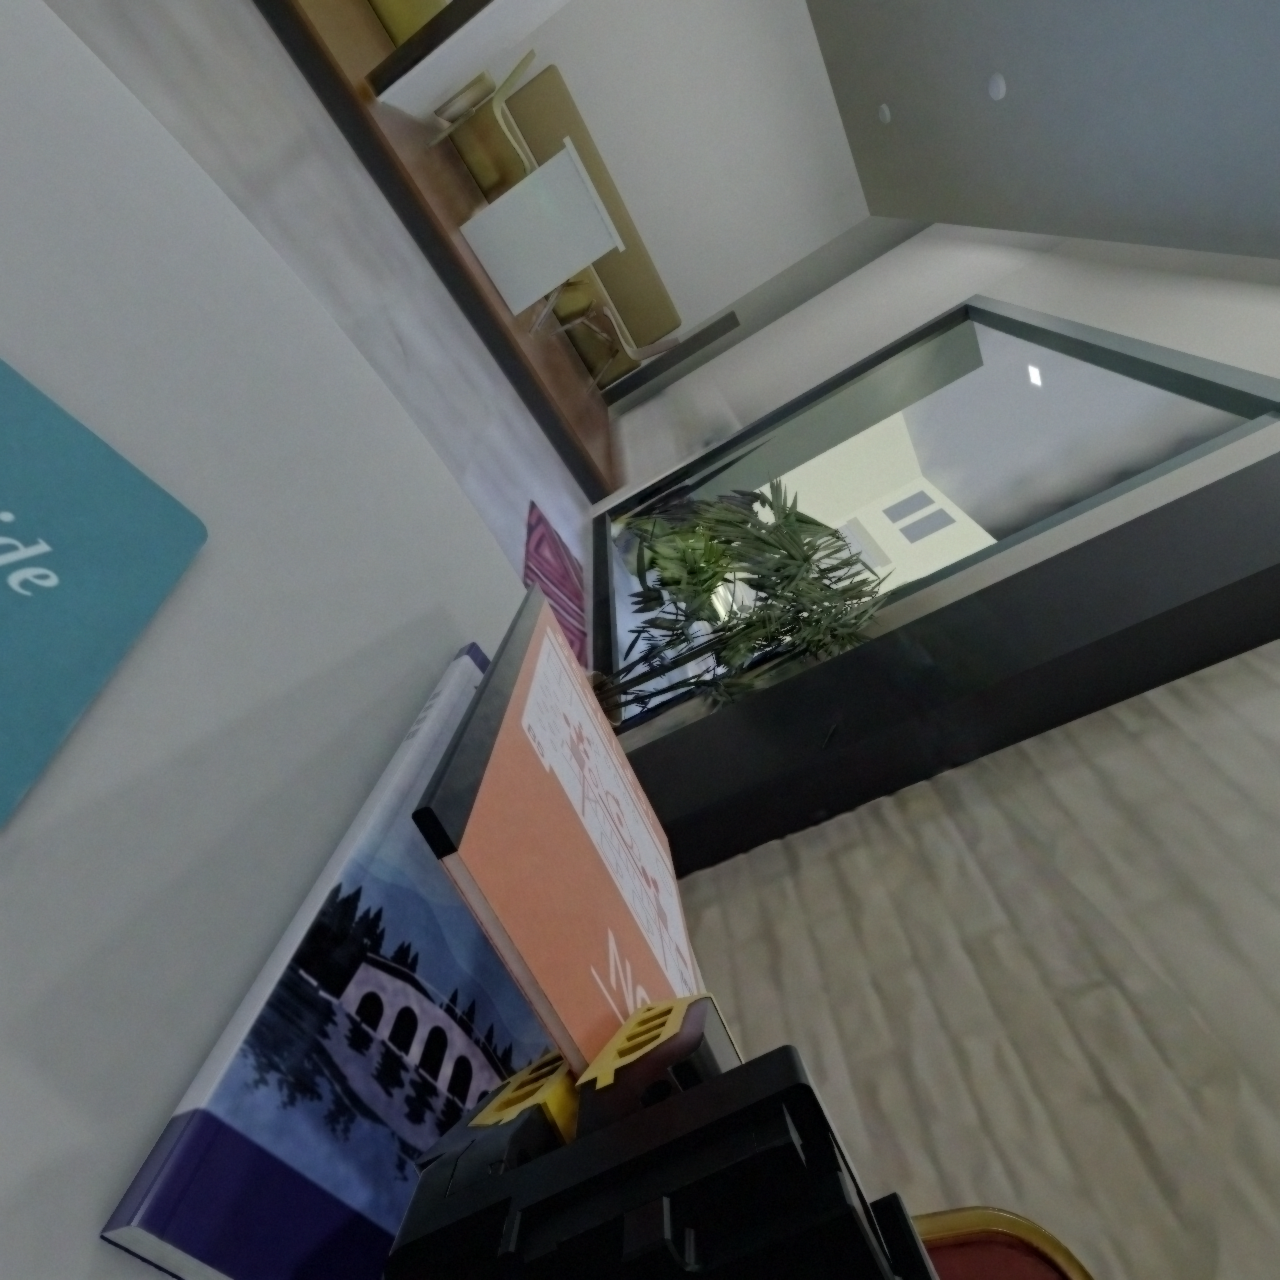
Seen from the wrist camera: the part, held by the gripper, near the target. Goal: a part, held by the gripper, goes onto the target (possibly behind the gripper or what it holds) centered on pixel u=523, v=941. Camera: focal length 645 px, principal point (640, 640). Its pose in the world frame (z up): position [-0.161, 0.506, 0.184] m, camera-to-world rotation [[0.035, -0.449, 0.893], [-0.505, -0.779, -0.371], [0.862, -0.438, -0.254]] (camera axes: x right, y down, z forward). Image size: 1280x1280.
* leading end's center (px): (605, 834)
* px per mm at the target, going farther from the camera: 1.3
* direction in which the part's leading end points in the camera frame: [-0.91, 0.42, 0.04]

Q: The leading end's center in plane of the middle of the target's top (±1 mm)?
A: no
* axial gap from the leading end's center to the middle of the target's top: 5.84 cm
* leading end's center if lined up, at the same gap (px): (639, 895)
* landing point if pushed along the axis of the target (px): (490, 883)

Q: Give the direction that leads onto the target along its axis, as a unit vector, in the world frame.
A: [0.00, 0.00, -1.00]

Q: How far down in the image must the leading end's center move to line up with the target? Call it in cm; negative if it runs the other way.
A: 2.72

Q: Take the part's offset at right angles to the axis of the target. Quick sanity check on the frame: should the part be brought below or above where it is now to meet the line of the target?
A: Below

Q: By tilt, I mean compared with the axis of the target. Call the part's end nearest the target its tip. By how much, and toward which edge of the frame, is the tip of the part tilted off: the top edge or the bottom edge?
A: 1.9° toward the bottom edge

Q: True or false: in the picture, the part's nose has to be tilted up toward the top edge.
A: True

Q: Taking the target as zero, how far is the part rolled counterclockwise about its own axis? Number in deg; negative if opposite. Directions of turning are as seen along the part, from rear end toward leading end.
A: -7.9

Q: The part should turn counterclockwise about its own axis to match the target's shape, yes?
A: yes

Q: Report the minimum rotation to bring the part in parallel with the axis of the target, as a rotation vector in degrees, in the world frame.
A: [-7, -11, 0]

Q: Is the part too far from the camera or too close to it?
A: Too close to the camera, by 11.4 mm.

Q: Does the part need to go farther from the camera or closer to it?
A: Farther from the camera, by 11.4 mm.

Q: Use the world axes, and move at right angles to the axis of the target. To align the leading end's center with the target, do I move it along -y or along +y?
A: -y

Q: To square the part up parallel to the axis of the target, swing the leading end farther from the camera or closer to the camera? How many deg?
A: farther, 12.7°

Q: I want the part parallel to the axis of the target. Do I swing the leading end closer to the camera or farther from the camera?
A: farther

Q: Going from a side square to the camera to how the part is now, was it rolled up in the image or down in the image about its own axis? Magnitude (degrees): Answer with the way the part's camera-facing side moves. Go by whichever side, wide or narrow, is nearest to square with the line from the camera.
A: down, 29.1°
